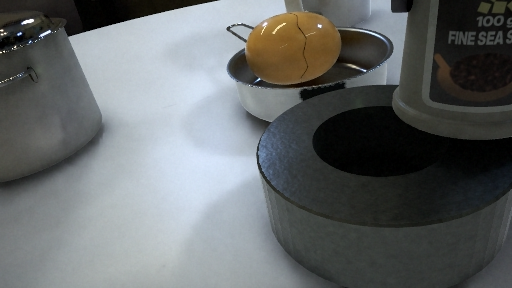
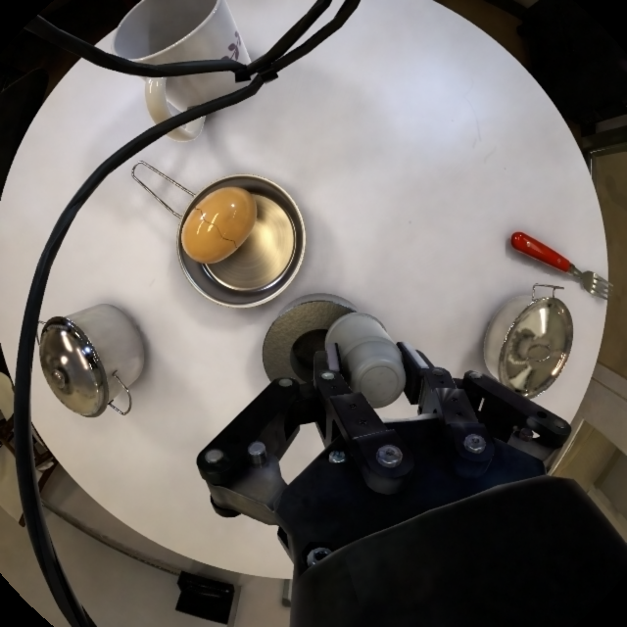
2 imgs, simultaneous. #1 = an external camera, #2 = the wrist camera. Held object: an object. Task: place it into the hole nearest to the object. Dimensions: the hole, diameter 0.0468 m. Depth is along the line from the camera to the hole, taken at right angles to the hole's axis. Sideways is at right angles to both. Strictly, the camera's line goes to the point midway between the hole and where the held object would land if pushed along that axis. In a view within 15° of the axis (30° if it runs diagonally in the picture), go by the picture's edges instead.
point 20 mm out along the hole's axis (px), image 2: (320, 370)
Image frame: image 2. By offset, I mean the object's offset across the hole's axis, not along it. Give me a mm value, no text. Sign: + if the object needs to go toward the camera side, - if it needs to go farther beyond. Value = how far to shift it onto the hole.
-9.3
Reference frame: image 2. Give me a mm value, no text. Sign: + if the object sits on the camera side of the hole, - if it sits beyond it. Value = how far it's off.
9.3
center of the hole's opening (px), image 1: (376, 136)
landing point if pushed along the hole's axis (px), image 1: (459, 122)
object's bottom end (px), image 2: (356, 343)
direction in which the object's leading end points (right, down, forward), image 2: [-0.01, -0.18, 0.98]
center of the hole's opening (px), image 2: (320, 358)
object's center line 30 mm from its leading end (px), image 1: (475, 21)
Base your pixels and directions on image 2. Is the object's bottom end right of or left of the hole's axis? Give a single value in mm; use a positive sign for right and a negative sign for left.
28.1
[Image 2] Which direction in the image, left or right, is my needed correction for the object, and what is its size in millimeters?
Left, 28.1 mm
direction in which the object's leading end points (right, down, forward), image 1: [0.12, 0.86, 0.49]
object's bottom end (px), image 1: (461, 109)
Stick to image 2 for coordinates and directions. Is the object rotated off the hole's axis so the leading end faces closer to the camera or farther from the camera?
farther
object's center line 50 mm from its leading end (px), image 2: (370, 368)
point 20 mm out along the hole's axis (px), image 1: (376, 86)
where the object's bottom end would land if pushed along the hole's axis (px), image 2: (355, 340)
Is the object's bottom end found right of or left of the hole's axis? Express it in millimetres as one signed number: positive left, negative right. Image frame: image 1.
-27.1
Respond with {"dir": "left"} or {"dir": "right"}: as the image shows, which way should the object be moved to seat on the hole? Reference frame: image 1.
{"dir": "left"}
